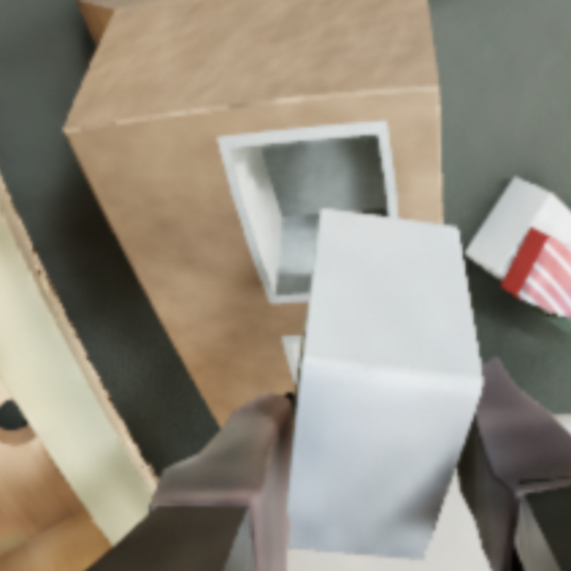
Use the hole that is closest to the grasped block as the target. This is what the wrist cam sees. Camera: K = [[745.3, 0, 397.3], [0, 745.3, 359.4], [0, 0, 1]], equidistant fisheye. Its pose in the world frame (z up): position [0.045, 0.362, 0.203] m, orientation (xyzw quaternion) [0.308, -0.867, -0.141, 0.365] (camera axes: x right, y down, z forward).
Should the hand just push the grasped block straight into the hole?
No. Swing the grasped block's back end 17 deg further from the camera, pivoting on its leading end. Roll it 14 deg anticlockwise, as seen from its back end. Shift the grasped block 9.1 mm to the left. Then slide it straight in.

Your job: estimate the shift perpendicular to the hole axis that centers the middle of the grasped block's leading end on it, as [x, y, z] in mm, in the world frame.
[5.3, 5.8, -4.6]

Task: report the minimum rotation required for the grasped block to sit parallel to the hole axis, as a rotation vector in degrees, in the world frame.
[-8, -11, 9]

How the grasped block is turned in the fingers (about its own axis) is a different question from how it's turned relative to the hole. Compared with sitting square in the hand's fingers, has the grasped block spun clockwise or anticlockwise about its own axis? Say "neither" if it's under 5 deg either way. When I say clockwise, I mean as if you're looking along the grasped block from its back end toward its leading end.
clockwise
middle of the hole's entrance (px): (320, 224)
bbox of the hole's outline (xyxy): [227, 134, 396, 296]
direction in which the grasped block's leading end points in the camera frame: [-0.02, -0.65, 0.76]
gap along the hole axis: 19.4 mm
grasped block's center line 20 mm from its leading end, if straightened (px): (373, 414)
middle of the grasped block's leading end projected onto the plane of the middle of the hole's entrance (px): (369, 224)
